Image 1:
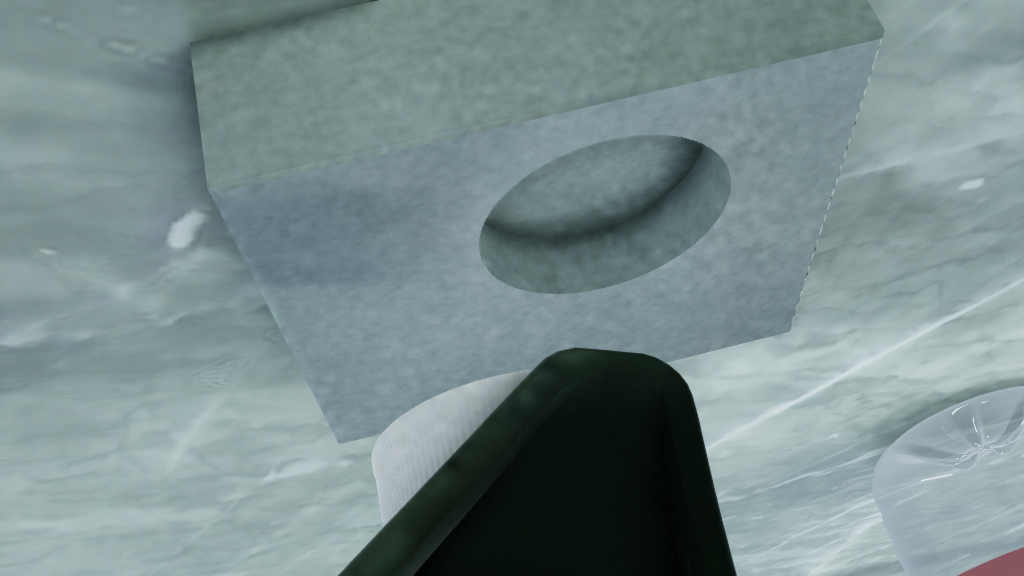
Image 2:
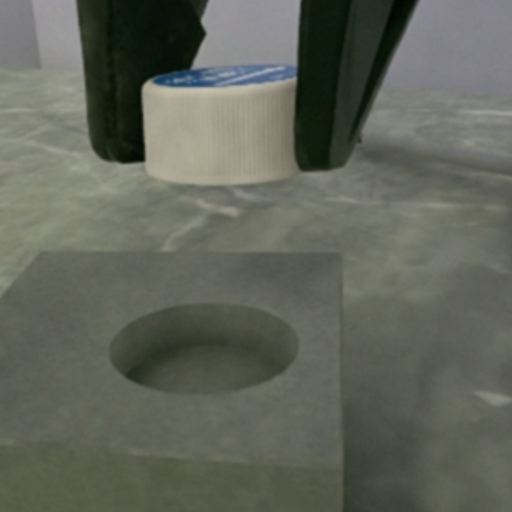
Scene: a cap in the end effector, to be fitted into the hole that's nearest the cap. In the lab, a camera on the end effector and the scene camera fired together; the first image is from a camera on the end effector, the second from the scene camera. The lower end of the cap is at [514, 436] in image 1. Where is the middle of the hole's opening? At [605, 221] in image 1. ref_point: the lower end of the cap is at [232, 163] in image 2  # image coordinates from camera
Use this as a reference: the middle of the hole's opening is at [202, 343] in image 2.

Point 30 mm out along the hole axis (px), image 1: [684, 446]
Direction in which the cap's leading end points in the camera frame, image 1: [-0.19, -0.84, 0.51]
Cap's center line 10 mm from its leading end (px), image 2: [230, 104]
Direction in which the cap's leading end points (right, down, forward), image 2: [0.08, 0.93, 0.35]
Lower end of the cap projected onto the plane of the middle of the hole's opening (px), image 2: [238, 299]
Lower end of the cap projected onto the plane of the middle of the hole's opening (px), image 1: [461, 237]

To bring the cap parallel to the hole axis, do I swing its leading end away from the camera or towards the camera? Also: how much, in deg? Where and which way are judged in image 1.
0.5 deg towards

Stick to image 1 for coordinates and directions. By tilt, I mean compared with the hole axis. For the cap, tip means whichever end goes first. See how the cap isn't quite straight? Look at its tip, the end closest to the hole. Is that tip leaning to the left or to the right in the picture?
Right

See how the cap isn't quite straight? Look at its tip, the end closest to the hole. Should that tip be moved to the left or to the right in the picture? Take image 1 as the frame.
Left

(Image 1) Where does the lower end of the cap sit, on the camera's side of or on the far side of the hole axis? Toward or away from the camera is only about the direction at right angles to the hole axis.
Camera's side

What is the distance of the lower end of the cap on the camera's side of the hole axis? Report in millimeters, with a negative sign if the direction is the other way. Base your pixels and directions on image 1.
5.9

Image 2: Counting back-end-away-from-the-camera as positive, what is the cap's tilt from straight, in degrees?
2.4 degrees
